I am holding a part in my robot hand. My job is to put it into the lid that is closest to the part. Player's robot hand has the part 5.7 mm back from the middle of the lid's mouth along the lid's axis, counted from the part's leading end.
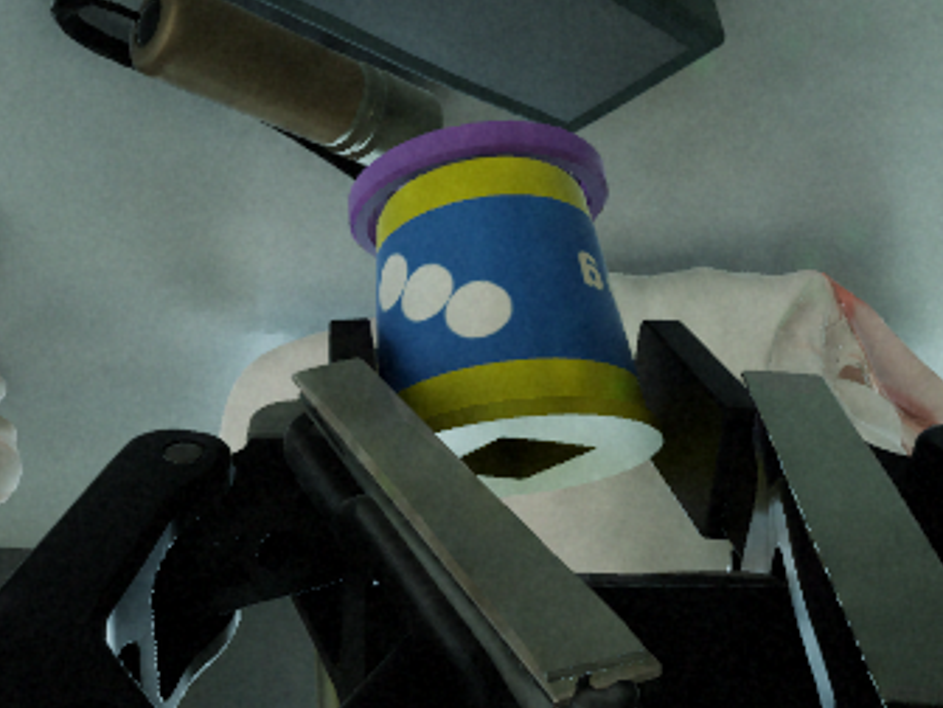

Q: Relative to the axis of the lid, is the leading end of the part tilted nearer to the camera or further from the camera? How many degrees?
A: Further, 2 degrees
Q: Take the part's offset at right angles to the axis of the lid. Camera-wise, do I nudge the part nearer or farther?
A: farther
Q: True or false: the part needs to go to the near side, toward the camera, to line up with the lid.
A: False
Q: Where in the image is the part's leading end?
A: (479, 213)
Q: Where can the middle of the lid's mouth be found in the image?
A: (477, 218)
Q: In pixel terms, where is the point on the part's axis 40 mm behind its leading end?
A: (507, 419)
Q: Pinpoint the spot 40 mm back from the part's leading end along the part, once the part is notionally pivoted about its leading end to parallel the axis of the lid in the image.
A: (505, 422)
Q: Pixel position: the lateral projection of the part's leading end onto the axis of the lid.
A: (480, 244)
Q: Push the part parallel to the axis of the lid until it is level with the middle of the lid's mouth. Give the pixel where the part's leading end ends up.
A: (475, 186)
